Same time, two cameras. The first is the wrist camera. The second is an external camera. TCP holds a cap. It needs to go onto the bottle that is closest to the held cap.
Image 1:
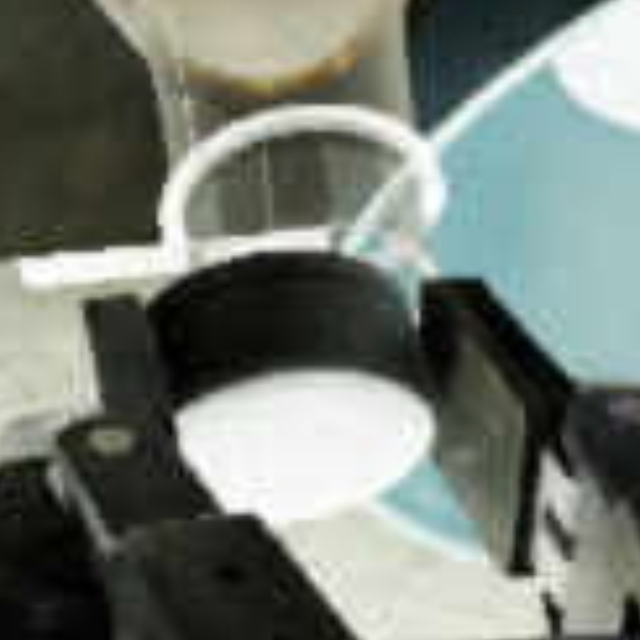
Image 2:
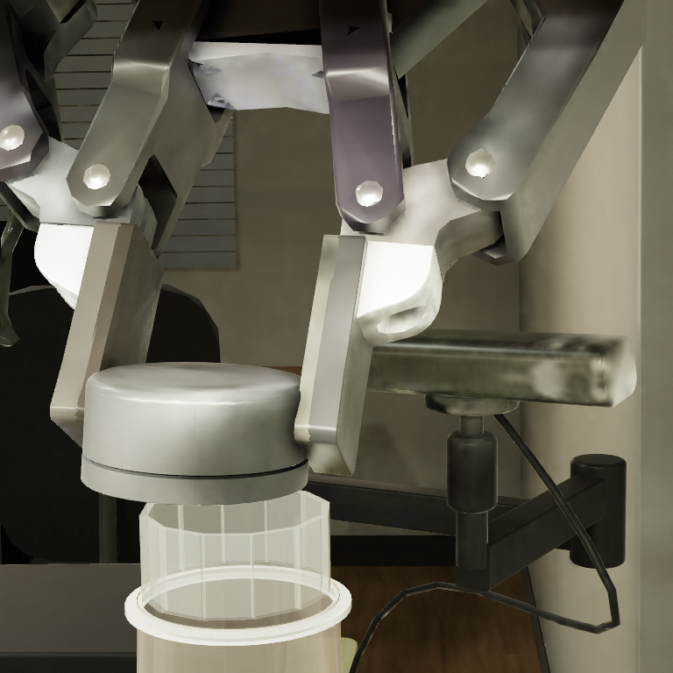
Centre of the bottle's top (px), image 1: (311, 302)
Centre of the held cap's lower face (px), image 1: (264, 340)
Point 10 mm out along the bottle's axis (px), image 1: (320, 363)
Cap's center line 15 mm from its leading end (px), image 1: (284, 433)
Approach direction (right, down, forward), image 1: [0.02, -0.81, 0.58]
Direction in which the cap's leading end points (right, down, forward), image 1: [-0.05, -0.79, 0.61]
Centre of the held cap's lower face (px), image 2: (195, 481)
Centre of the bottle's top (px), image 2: (235, 508)
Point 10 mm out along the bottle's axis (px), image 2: (234, 451)
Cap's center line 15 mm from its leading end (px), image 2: (199, 395)
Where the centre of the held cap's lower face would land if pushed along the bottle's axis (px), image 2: (195, 509)
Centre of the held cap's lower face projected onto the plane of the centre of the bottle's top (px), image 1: (261, 311)
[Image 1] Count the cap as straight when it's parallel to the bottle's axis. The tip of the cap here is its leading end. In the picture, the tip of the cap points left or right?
left
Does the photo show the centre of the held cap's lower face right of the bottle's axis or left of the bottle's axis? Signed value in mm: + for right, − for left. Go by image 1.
-6.8
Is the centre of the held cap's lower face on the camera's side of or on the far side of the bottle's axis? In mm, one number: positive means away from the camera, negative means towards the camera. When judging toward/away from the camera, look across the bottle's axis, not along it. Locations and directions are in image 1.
+0.5
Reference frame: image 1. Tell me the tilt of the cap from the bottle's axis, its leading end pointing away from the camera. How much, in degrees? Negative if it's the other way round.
+1.3
